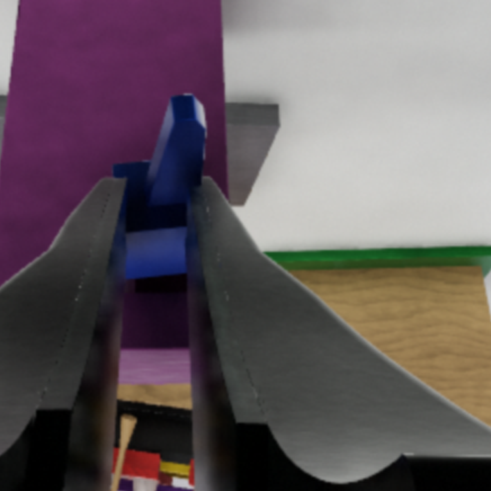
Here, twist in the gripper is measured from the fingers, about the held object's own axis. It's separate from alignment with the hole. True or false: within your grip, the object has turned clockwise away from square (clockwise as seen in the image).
False
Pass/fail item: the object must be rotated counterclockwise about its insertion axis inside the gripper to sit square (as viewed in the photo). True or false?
False
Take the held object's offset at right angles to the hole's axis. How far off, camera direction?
1.6 mm too far from the camera.
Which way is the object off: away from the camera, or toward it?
away
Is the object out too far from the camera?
Yes
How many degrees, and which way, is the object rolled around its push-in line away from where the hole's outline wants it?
6° counterclockwise.
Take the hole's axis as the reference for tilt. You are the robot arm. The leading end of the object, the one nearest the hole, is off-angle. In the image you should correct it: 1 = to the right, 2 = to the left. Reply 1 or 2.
1
